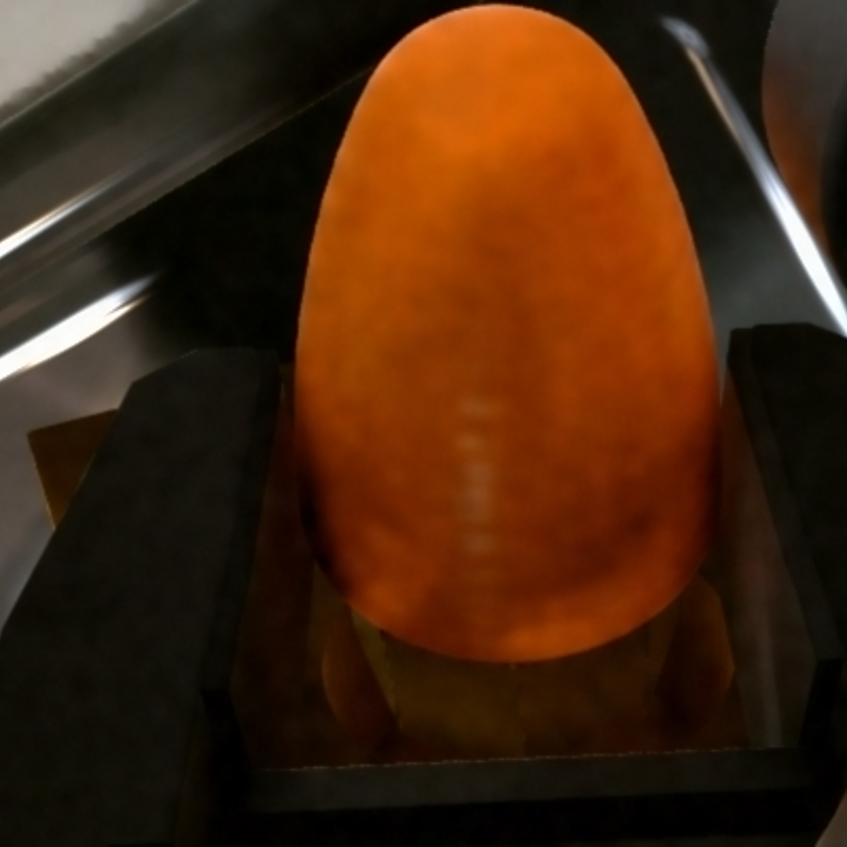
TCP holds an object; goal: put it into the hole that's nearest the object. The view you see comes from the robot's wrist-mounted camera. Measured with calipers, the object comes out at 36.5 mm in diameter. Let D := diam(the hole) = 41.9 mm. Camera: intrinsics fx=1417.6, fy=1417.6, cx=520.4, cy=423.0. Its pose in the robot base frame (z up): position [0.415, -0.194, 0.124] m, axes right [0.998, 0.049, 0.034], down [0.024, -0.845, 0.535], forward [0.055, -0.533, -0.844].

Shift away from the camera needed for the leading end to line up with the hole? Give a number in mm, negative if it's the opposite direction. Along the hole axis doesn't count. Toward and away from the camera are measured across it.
+3.0
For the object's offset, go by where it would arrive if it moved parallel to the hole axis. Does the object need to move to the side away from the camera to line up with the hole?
Yes
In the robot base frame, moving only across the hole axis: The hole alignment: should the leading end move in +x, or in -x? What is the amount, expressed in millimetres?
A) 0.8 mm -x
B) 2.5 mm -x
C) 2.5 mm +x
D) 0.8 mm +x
D
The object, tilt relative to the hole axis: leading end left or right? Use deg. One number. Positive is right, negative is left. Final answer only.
-1
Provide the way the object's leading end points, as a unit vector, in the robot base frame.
[0.08, -0.96, -0.26]
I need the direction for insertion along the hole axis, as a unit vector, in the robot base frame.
[0.11, -0.99, 0.00]
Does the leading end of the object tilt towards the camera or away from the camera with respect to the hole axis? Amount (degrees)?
15 degrees away
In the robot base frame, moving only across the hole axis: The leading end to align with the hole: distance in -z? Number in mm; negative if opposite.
+3.0
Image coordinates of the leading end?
(518, 628)
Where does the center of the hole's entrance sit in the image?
(528, 642)
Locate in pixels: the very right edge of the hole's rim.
(732, 627)
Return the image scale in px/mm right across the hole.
9.8
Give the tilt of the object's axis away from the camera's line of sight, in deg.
34
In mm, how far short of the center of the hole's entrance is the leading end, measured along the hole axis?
4.5 mm
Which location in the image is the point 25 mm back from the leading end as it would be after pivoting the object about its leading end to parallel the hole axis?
(502, 413)
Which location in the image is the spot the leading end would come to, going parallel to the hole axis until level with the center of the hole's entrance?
(520, 662)
